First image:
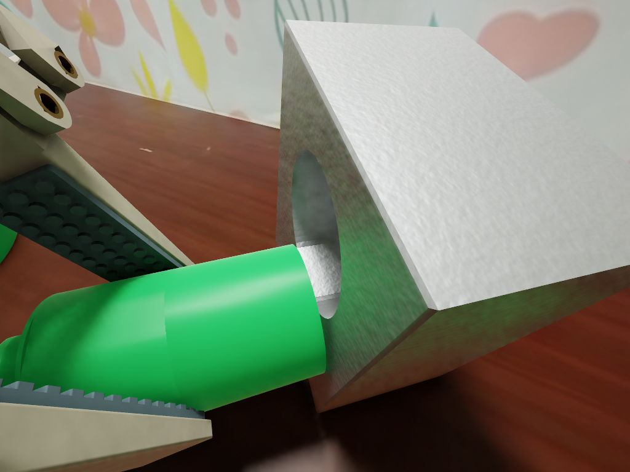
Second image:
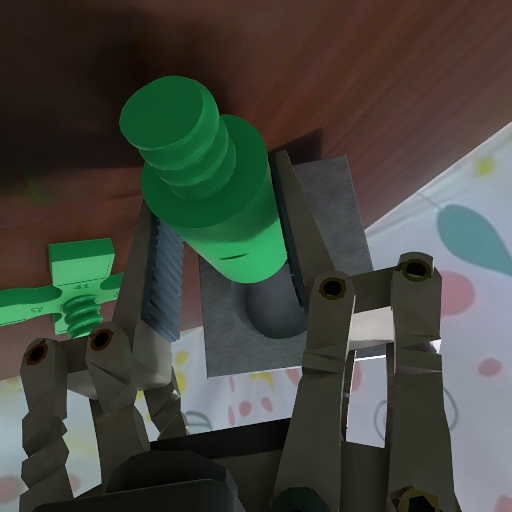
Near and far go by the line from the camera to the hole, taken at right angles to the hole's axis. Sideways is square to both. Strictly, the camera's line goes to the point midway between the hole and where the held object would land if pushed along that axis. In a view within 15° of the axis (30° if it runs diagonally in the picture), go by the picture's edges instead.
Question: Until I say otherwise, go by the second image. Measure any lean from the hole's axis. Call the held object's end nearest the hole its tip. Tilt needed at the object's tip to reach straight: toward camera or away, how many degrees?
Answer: Away, 3.4°
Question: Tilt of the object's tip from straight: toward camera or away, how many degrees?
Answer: Toward, 3.4°
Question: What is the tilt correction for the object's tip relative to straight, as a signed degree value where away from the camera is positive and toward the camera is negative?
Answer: +3.4°
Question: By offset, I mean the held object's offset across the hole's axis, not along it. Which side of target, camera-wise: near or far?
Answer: Far.
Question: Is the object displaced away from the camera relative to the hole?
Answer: Yes
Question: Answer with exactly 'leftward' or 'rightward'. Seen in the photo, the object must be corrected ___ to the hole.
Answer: rightward
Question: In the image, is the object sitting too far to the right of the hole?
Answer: No
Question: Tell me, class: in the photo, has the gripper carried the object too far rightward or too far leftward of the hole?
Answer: It has carried it too far leftward.
